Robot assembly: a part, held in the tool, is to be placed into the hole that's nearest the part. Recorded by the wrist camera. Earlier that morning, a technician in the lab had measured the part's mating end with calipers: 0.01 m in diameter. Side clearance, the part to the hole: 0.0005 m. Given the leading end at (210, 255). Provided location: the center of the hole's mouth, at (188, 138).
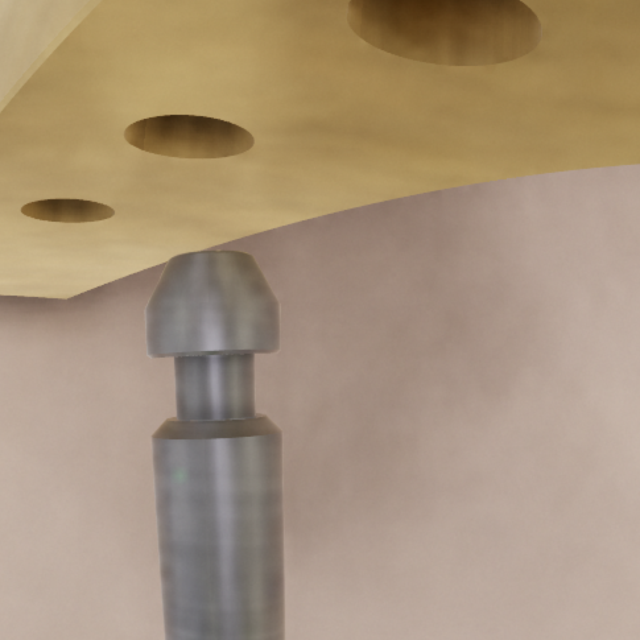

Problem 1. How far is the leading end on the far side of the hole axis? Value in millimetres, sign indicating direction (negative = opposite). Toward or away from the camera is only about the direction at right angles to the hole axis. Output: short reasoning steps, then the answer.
Leading end at (210, 255), hole at (188, 138)
Gap along the axis ≈ 12.9 mm
Pushed straight in, it lands at (226, 104)
Its miss has a component of 36.6 px towards the camera
Scale that way ≈ 4.38 px/mm
Offset = 36.6 / 4.38 = 8.4 mm
Final answer: -8.4

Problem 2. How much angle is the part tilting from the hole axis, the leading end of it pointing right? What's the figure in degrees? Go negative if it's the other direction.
-7

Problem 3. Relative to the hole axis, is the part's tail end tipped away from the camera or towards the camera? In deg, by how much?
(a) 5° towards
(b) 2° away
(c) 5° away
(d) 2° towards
c

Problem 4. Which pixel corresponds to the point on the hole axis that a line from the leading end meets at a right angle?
(175, 274)
